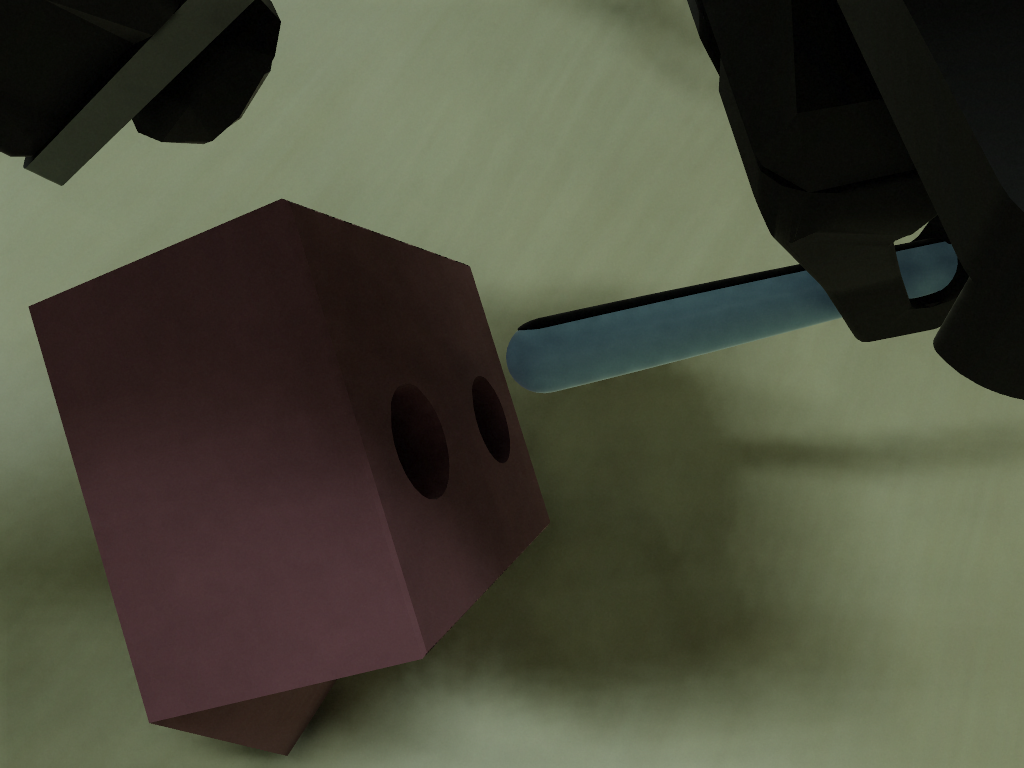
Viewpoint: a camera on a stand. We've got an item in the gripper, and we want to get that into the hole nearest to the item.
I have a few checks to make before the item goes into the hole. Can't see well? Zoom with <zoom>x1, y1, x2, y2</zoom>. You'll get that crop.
<zoom>390, 110, 870, 590</zoom>
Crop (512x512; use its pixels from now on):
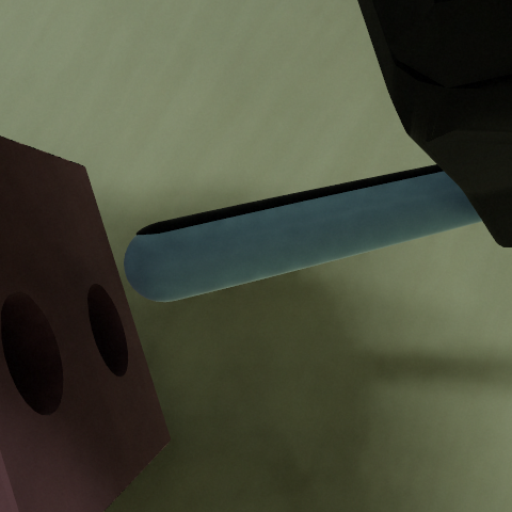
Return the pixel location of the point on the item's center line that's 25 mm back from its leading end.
(275, 239)
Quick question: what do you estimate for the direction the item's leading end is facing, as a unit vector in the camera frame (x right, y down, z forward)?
[-0.97, 0.20, 0.16]
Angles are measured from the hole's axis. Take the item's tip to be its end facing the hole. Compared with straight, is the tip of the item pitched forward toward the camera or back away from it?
The tip is pitched forward toward the camera.
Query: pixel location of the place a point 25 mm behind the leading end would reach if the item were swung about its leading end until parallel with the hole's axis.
(271, 223)
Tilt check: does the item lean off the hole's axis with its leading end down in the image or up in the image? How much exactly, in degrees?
6° up
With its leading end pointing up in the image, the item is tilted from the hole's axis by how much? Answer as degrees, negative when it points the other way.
6
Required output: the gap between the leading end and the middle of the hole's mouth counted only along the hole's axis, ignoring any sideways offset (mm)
5.7
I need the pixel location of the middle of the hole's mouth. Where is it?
(108, 329)
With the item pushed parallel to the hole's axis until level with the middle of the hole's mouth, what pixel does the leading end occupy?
(94, 281)
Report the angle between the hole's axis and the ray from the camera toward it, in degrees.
73
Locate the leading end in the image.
(125, 271)
